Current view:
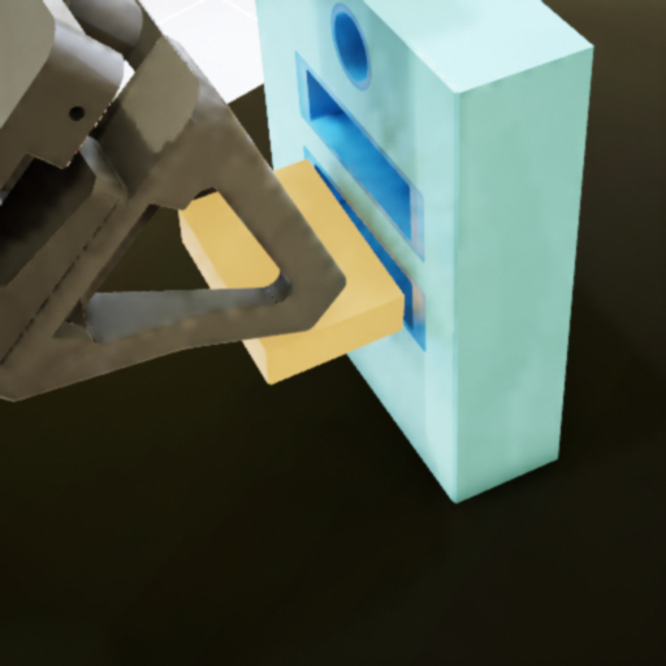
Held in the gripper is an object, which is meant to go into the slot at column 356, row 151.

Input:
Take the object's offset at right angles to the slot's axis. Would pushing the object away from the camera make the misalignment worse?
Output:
Yes

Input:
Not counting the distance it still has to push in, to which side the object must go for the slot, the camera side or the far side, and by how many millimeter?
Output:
To the camera side, 11.3 mm.

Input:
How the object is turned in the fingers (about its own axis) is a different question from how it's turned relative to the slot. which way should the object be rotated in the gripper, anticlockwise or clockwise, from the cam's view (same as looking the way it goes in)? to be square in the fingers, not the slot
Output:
anticlockwise

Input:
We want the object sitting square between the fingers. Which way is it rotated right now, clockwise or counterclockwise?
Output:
Right now it's rotated clockwise, by 9°.

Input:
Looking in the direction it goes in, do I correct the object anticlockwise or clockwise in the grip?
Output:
anticlockwise

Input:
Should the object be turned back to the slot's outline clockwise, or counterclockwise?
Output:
counterclockwise

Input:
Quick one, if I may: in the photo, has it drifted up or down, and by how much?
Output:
Down, 19.1 mm

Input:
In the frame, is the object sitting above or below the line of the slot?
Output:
Below
